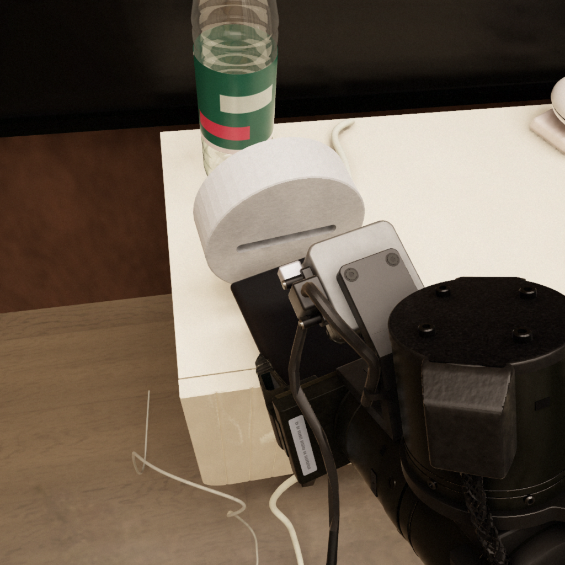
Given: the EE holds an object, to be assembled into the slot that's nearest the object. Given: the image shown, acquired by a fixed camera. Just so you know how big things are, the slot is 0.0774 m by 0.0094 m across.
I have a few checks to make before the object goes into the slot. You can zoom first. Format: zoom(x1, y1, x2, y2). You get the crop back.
zoom(170, 160, 430, 420)
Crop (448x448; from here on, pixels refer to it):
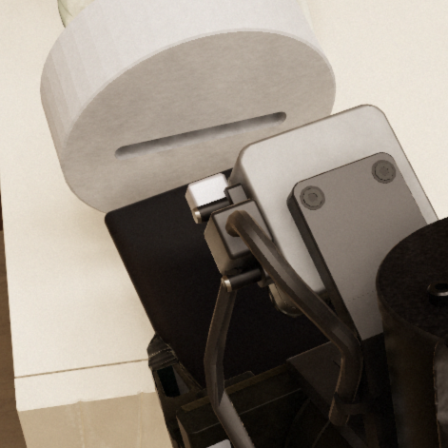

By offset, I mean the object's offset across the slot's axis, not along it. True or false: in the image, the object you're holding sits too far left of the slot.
True

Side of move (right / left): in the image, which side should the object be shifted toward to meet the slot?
Right

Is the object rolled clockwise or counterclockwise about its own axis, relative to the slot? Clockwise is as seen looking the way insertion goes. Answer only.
counterclockwise

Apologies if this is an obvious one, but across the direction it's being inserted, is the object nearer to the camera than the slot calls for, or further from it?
further

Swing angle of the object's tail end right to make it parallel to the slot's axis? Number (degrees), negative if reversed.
-6

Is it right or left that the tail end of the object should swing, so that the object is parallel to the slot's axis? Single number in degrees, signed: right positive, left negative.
-6
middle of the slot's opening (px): [202, 135]
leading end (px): [183, 186]
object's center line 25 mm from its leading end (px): [207, 231]
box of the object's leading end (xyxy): [103, 155, 260, 219]
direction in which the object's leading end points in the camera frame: [-0.40, -0.76, 0.51]
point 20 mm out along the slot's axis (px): [217, 172]
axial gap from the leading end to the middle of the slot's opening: 11.6 mm
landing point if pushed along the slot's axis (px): [175, 166]
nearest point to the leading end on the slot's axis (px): [210, 156]
